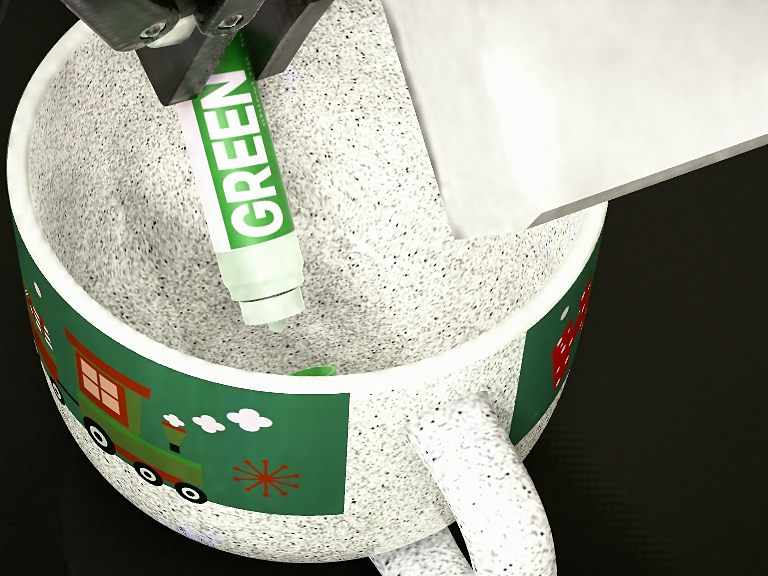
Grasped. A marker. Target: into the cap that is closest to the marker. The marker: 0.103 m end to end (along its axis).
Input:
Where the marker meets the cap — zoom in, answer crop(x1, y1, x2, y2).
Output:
crop(0, 70, 420, 490)
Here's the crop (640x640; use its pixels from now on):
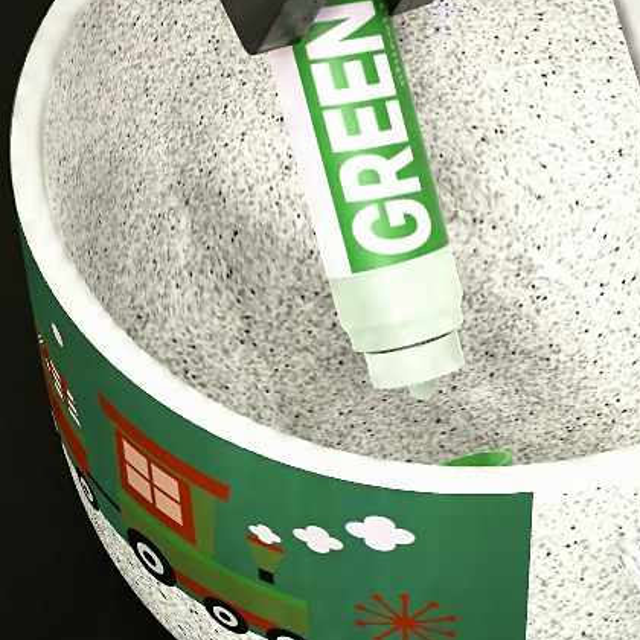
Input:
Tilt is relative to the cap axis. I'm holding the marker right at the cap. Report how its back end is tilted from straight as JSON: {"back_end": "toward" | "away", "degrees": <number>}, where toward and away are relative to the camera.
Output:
{"back_end": "away", "degrees": 2}
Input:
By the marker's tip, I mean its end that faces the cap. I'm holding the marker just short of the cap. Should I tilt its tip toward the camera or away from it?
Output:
Away from the camera.
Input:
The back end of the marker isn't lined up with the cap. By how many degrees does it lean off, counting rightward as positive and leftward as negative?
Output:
+3°
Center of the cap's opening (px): (458, 470)
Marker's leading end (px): (425, 399)
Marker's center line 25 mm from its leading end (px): (381, 230)
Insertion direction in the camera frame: [0.29, 0.94, 0.20]
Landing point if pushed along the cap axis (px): (449, 475)
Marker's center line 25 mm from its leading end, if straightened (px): (373, 233)
